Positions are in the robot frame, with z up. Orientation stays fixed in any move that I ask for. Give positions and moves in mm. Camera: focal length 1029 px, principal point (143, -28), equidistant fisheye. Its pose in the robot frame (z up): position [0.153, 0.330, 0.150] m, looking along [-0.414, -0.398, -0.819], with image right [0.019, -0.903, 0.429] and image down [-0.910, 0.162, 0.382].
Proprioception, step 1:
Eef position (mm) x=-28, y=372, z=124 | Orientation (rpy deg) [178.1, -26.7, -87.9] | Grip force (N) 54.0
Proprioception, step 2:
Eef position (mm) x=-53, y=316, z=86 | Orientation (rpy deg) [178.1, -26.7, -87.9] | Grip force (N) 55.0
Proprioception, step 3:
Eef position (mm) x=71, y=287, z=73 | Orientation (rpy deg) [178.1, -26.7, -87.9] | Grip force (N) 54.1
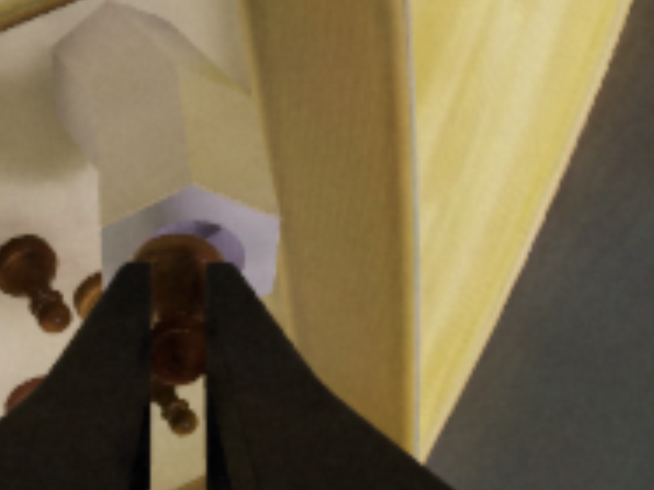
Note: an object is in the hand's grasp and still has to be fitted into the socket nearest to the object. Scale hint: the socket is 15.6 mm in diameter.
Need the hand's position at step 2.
x=-53, y=316, z=86
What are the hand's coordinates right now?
x=71, y=287, z=73
